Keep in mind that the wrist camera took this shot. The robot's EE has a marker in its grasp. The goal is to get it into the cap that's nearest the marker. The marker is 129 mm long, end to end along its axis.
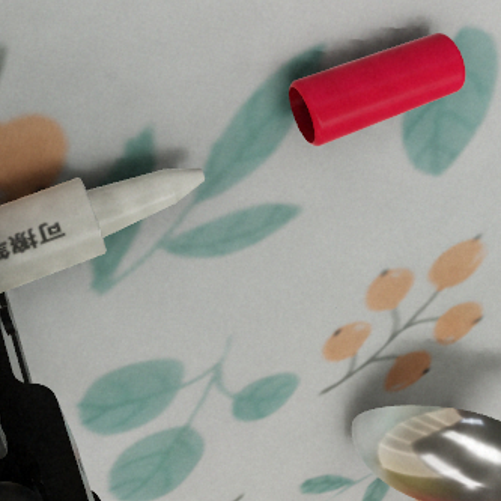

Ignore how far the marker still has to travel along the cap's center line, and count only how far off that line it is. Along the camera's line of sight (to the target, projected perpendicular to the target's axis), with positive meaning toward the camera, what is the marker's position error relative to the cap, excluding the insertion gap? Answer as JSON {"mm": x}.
{"mm": -6.7}

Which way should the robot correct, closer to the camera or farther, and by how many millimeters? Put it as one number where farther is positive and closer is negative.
-6.7 mm

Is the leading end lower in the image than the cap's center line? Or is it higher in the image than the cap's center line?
lower

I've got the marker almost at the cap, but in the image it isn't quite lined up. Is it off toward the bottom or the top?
bottom

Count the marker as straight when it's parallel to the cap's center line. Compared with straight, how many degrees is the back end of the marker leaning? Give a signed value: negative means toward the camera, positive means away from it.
-2.6°

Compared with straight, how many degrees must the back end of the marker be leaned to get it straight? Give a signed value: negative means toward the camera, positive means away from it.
+2.6°
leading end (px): [202, 173]
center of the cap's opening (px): [301, 115]
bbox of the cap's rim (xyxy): [289, 87, 314, 143]
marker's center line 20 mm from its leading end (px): [118, 205]
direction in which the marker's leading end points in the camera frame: [0.92, -0.33, 0.22]
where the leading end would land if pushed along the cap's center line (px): [301, 137]
